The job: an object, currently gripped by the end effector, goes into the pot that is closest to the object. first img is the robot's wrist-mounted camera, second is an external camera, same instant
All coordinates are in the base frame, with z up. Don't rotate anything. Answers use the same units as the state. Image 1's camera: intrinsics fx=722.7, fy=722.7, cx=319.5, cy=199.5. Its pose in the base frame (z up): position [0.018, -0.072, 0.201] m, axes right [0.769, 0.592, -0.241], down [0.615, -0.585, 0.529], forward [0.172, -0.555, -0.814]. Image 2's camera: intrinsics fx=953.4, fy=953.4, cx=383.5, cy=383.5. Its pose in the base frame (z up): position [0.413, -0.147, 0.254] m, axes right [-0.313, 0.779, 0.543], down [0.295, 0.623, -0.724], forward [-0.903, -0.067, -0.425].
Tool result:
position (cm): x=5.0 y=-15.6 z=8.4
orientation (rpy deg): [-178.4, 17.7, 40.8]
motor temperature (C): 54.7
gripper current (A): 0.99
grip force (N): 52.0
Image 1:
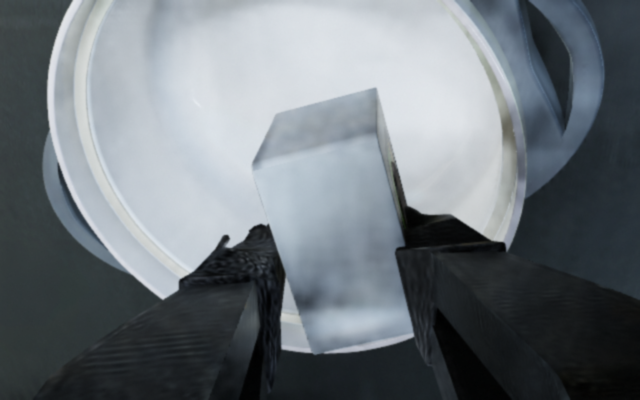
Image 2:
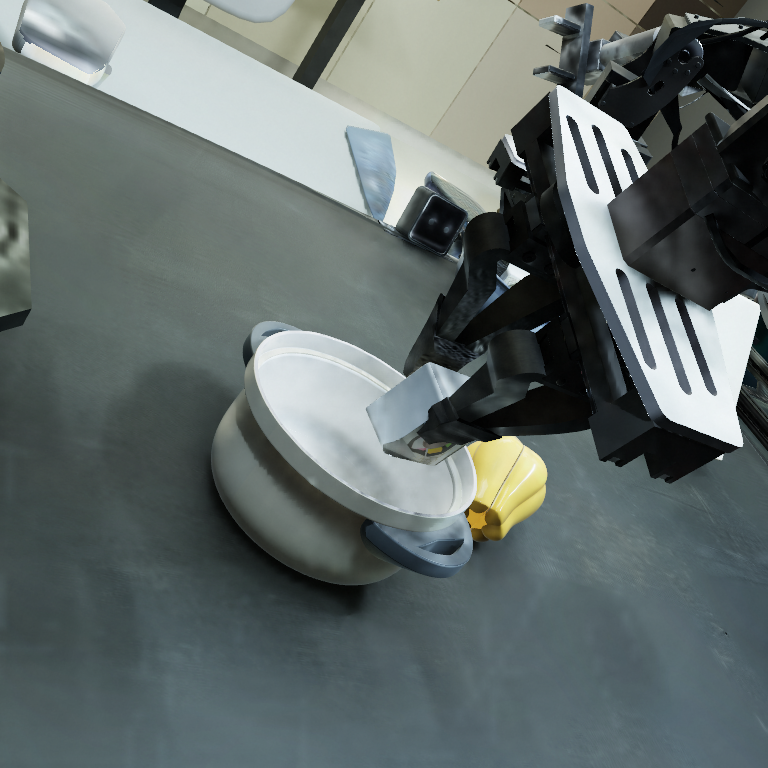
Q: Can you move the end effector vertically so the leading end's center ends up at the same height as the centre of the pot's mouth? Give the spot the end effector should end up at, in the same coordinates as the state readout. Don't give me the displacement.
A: x=5.0 y=-15.6 z=7.6
